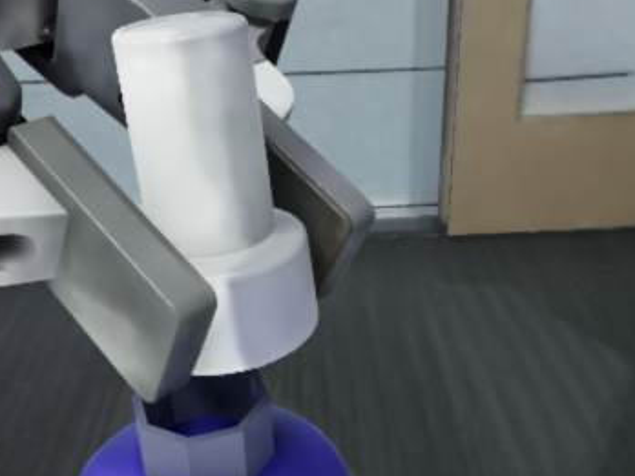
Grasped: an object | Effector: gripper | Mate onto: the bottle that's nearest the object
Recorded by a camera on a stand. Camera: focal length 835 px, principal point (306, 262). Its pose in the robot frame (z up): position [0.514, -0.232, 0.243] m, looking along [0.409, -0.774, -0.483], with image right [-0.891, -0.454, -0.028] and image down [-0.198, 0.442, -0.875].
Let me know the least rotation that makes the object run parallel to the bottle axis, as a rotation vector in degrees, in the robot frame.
[-1, -5, 0]

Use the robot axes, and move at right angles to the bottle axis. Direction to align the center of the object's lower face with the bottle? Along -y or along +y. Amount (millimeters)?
+y, 2.2 mm

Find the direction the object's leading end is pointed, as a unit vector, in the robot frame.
[-0.08, 0.02, -1.00]

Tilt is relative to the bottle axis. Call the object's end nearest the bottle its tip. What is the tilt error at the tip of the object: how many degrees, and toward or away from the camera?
4° toward the camera

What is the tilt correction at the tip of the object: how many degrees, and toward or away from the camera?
4° away from the camera

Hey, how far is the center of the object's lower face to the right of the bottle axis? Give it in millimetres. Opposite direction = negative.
5.4

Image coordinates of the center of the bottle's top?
(200, 396)

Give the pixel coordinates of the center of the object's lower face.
(227, 325)

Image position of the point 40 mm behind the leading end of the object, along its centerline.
(187, 70)

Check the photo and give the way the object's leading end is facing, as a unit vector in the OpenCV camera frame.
[0.10, 0.90, 0.43]

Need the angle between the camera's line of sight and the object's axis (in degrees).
61°

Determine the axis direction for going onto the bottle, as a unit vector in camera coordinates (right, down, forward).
[0.03, 0.88, 0.48]

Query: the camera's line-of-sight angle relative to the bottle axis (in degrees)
53°

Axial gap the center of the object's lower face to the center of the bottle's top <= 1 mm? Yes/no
No

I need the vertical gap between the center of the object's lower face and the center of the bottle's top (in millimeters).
14.1 mm

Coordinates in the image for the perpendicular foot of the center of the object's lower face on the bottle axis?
(192, 324)

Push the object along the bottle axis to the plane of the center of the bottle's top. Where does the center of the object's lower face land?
(233, 397)
